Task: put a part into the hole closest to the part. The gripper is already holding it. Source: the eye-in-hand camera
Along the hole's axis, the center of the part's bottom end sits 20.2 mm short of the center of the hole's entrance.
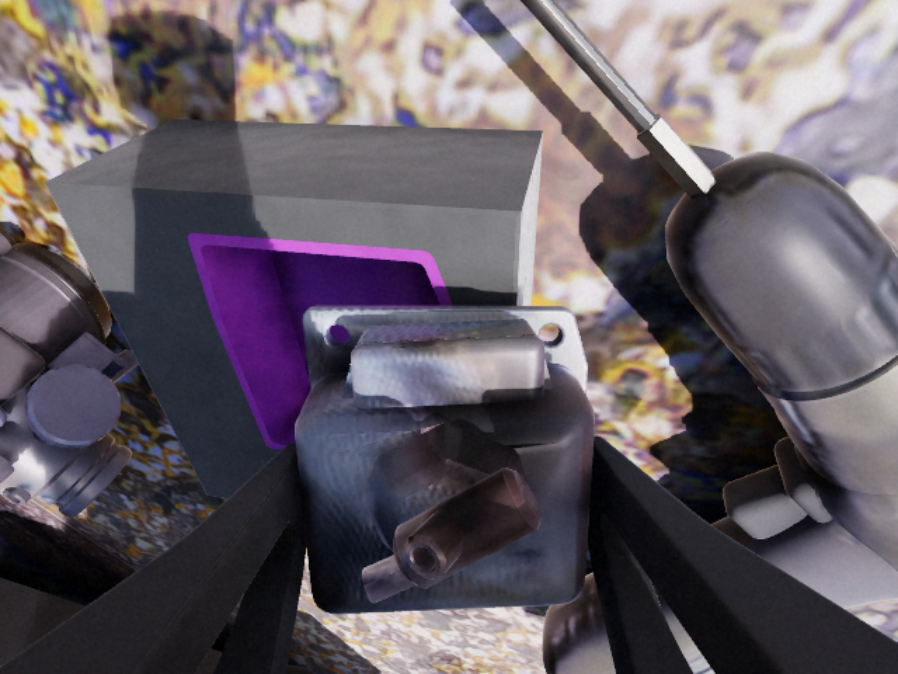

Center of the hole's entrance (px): [341, 370]
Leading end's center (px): [449, 453]
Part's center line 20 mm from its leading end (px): [451, 507]
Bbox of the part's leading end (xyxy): [303, 304, 595, 581]
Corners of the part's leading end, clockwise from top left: [303, 304], [595, 304], [573, 579], [324, 581]
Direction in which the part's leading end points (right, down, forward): [-0.01, -0.28, 0.96]
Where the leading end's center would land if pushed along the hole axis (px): [467, 391]

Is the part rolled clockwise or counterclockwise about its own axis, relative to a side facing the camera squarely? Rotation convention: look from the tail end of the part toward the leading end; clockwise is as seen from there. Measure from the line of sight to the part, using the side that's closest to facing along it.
Clockwise

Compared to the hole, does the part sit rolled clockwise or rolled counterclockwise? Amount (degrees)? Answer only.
0 degrees

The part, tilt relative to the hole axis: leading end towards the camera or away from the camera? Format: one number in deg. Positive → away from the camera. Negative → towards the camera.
+25

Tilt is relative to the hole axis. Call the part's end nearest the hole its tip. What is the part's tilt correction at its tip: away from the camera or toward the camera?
The tip needs 25° toward the camera.

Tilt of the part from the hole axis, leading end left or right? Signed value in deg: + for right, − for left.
-4

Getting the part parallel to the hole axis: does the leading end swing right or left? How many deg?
Right, 4 degrees
